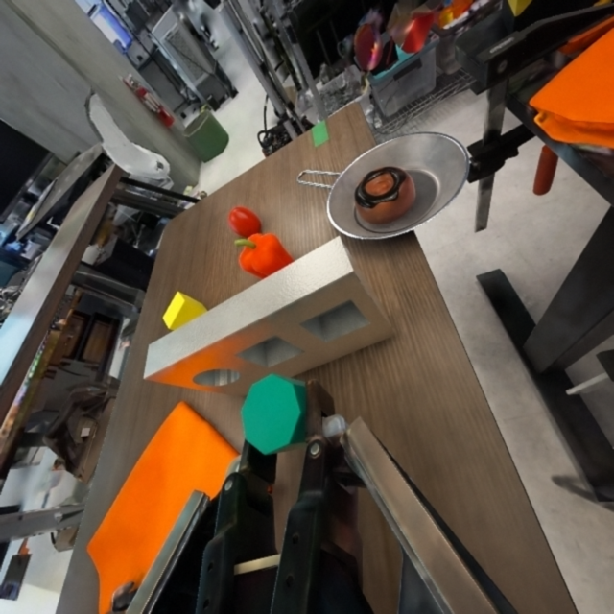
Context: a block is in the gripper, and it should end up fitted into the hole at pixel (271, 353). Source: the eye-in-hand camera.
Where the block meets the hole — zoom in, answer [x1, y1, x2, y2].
[170, 210, 440, 480]
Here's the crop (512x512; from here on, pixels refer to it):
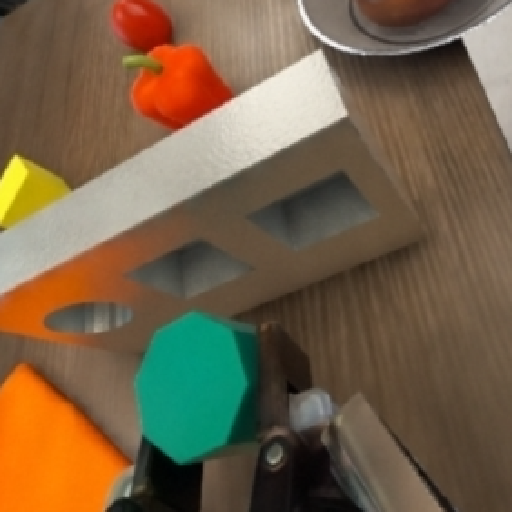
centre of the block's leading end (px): (212, 329)
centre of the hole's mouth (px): (191, 272)
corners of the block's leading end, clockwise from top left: (150, 333), (197, 307), (265, 325), (225, 346)
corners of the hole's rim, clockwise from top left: (119, 275), (199, 237), (256, 269), (185, 299)
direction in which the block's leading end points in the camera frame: [-0.29, -0.78, 0.55]

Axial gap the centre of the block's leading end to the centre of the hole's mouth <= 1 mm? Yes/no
no
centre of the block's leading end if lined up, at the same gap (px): (202, 349)
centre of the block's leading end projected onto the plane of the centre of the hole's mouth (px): (200, 247)

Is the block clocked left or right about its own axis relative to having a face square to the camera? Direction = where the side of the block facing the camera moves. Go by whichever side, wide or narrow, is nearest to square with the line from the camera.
left

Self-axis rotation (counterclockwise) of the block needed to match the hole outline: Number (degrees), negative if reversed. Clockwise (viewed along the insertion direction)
-2

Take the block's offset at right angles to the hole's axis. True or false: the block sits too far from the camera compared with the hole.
False

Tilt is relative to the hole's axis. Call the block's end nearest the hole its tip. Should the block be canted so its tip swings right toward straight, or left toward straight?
Right

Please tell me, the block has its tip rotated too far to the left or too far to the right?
Too far to the left.

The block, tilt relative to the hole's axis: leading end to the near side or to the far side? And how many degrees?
1 degree to the far side

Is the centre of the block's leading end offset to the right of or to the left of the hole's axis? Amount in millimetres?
4.6 mm right
